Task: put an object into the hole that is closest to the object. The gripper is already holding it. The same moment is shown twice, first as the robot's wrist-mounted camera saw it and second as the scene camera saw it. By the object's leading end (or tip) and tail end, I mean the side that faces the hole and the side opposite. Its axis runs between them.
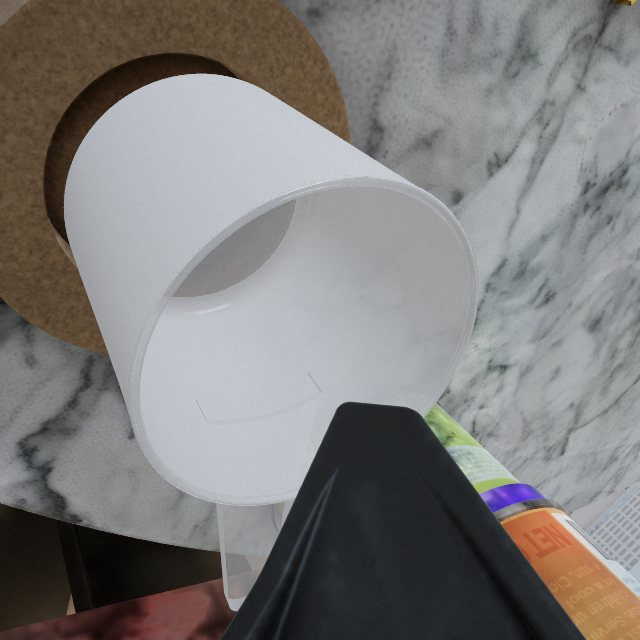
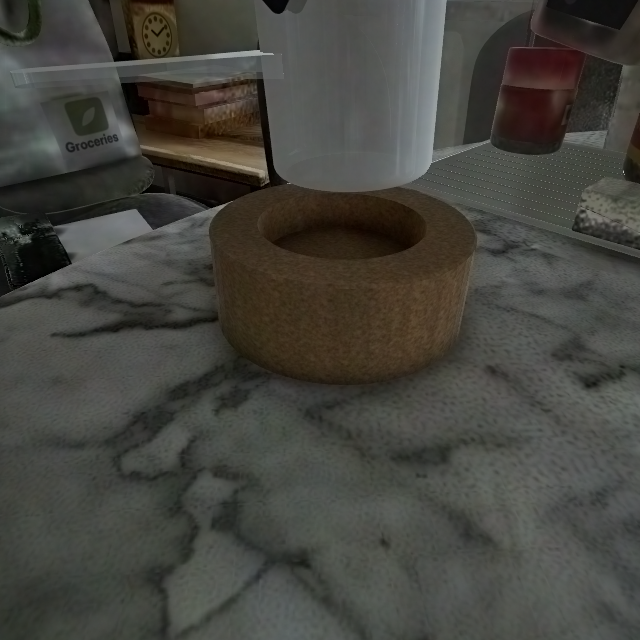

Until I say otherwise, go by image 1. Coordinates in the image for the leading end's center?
(198, 203)
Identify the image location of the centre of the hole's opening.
(182, 191)
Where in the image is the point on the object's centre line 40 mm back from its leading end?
(295, 329)
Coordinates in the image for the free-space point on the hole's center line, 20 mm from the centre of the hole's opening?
(219, 230)
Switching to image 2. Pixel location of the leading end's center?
(352, 170)
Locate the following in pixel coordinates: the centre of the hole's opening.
(342, 221)
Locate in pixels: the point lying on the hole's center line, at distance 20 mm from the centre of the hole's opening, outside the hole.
(345, 153)
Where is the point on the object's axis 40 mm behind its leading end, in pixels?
(351, 7)
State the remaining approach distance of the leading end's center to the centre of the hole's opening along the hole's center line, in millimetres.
15 mm
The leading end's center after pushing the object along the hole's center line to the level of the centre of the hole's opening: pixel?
(349, 218)
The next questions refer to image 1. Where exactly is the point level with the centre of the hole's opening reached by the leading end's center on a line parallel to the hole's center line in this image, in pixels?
(173, 177)
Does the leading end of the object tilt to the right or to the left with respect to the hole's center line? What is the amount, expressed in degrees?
right, 2°
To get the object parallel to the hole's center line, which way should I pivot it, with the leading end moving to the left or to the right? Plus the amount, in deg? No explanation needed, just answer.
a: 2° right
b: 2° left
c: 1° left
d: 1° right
b
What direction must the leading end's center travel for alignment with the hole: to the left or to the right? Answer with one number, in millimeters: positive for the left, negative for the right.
-2
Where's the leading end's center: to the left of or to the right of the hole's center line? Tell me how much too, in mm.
left, 2 mm
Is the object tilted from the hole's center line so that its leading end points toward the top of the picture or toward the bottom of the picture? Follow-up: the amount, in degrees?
up, 2°
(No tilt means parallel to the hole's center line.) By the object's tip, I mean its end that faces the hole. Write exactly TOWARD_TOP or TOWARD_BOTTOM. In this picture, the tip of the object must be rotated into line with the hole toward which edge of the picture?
TOWARD_BOTTOM
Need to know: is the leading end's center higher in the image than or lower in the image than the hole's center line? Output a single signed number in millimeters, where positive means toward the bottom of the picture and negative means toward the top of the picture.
-3
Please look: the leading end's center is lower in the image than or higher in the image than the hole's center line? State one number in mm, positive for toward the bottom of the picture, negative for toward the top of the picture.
-3
